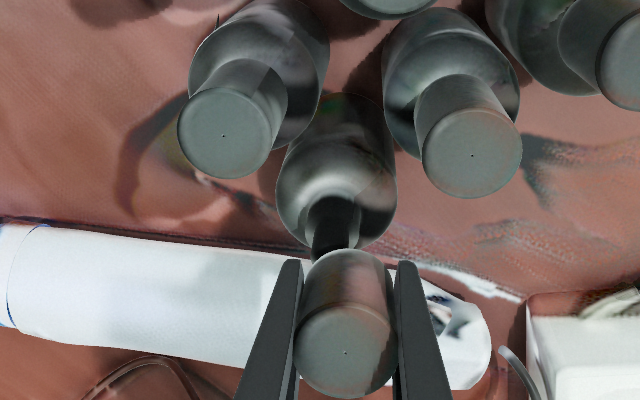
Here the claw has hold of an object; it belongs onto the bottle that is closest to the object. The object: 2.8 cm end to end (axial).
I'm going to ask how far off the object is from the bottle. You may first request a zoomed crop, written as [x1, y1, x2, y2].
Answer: [210, 160, 450, 400]
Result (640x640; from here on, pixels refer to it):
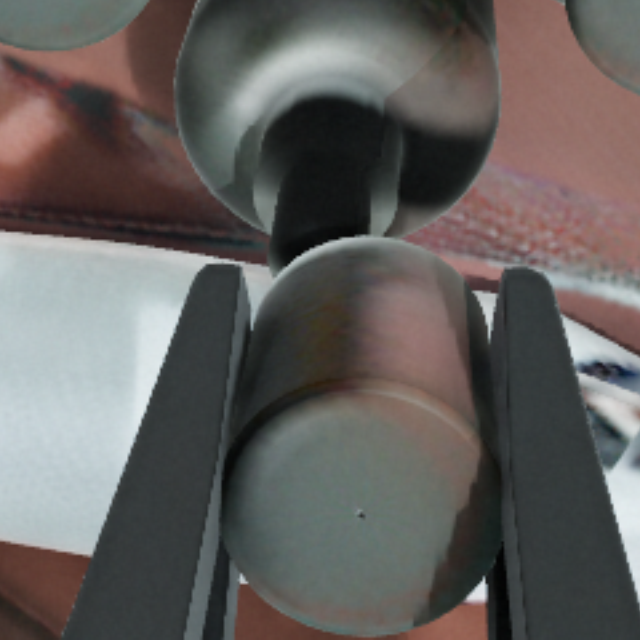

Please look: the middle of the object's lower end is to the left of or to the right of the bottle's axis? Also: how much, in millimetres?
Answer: 5.3 mm right

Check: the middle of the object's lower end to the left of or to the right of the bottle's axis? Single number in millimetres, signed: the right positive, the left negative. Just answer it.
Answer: 5.3

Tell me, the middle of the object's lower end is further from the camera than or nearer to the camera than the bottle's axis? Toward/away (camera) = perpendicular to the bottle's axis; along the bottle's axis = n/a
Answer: further

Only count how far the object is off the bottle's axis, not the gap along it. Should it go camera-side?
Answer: Yes.

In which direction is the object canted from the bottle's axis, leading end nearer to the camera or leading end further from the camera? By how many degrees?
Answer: 8.9 degrees further

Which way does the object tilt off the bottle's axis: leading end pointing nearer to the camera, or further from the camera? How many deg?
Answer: 8.9 degrees further
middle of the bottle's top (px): (317, 260)
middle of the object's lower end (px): (370, 343)
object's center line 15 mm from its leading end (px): (365, 425)
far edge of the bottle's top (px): (314, 303)
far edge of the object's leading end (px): (360, 449)
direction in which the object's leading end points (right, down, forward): [0.07, -0.29, 0.95]

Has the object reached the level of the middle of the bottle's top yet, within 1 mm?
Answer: no
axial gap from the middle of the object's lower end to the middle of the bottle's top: 5.5 mm
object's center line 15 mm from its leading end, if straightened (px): (364, 450)
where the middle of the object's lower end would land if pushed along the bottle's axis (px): (372, 309)
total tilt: 8.9 degrees
